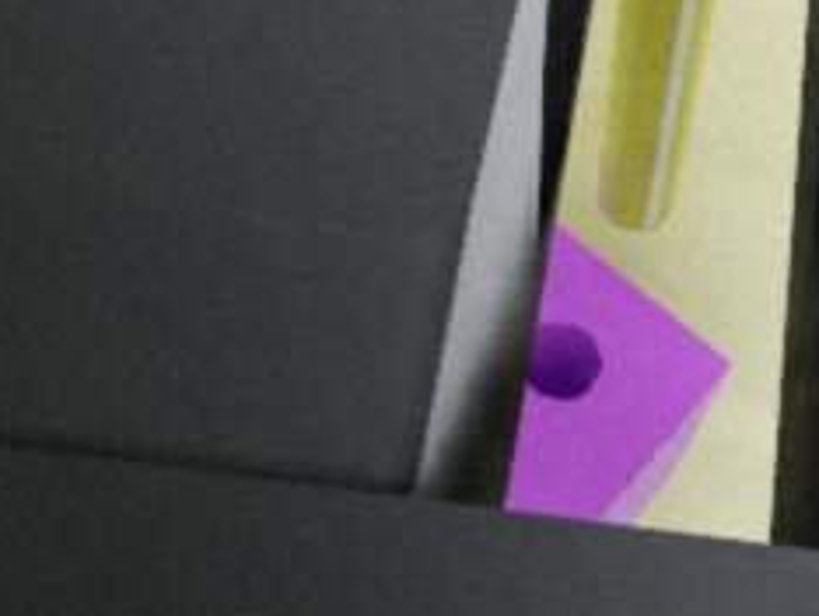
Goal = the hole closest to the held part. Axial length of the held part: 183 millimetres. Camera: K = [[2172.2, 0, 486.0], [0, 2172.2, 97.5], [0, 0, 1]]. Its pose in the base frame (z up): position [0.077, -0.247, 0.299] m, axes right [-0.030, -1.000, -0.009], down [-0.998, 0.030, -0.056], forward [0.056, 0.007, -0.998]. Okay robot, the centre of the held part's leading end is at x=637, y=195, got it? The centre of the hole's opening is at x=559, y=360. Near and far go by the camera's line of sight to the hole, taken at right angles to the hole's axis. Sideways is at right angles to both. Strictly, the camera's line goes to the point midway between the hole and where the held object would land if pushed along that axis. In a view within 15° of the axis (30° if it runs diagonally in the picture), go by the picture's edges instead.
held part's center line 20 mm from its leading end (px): x=653, y=89
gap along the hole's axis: 27.3 mm
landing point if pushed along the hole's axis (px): x=585, y=323
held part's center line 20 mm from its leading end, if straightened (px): x=682, y=81
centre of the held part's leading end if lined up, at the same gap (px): x=608, y=235
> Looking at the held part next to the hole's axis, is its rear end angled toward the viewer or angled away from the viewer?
toward
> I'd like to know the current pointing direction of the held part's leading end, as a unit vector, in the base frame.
[-0.44, 0.03, -0.90]
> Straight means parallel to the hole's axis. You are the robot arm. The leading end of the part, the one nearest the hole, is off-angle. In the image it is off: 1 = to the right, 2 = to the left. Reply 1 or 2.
1
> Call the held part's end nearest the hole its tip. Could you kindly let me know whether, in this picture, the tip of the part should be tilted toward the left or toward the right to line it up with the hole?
The tip should be tilted toward the left.
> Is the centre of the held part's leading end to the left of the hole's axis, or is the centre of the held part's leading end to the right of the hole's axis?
right
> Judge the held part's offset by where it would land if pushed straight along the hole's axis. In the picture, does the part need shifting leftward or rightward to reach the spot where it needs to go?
It needs shifting leftward.
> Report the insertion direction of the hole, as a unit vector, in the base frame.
[-0.47, 0.16, -0.87]
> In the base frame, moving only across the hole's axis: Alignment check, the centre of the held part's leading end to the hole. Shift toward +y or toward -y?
+y
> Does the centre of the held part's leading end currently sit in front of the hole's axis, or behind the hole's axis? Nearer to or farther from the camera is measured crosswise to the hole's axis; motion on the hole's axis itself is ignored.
behind
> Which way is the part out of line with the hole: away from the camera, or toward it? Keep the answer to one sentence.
It is out of line away from the camera.
